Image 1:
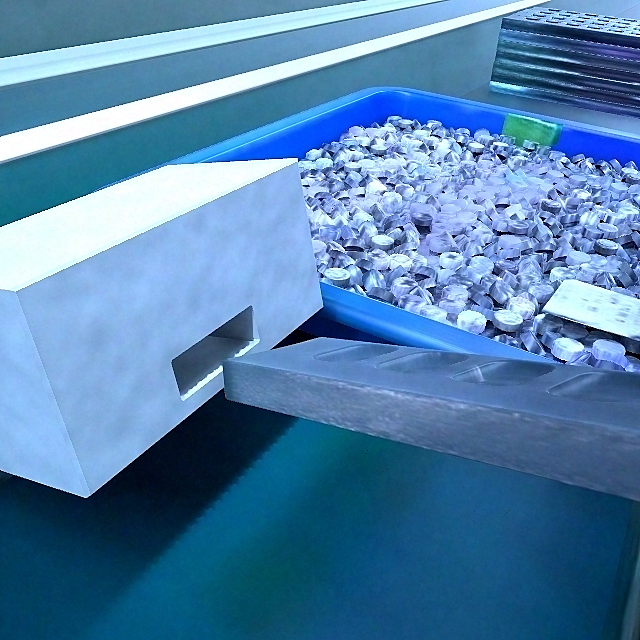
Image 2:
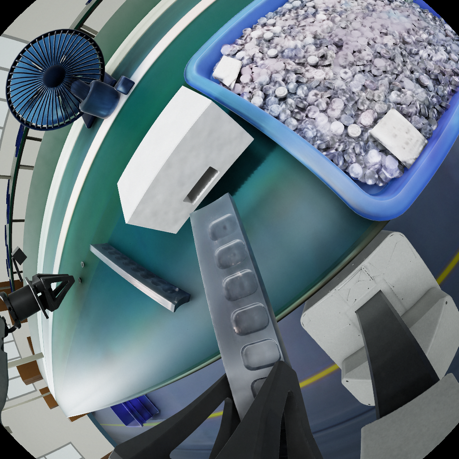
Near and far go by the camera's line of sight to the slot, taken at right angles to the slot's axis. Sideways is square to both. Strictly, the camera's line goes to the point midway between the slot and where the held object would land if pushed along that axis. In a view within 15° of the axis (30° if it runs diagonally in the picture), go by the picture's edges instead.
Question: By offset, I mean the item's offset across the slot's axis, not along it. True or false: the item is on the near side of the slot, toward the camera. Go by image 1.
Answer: True
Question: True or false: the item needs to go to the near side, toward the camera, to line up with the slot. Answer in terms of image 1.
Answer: False
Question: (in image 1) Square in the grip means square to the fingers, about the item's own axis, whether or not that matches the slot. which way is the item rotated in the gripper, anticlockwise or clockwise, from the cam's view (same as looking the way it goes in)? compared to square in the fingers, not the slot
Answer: clockwise
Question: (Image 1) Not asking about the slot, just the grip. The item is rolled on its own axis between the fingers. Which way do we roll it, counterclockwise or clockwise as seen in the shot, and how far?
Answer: Counterclockwise, 16°
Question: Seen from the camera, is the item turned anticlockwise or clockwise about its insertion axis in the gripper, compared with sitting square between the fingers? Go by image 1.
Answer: Clockwise
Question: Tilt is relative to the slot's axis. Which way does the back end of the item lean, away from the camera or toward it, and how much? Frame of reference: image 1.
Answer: Toward the camera, 15 degrees.
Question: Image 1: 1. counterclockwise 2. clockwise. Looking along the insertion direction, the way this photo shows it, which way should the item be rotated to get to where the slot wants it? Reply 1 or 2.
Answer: 1
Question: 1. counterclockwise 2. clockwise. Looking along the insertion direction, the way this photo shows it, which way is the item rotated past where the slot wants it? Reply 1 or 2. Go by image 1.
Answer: 2
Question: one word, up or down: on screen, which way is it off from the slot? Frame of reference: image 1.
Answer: down
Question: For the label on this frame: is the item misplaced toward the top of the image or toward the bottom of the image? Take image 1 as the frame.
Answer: Bottom
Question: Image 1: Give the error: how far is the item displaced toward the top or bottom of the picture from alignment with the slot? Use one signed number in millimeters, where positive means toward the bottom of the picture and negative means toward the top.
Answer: +2 mm
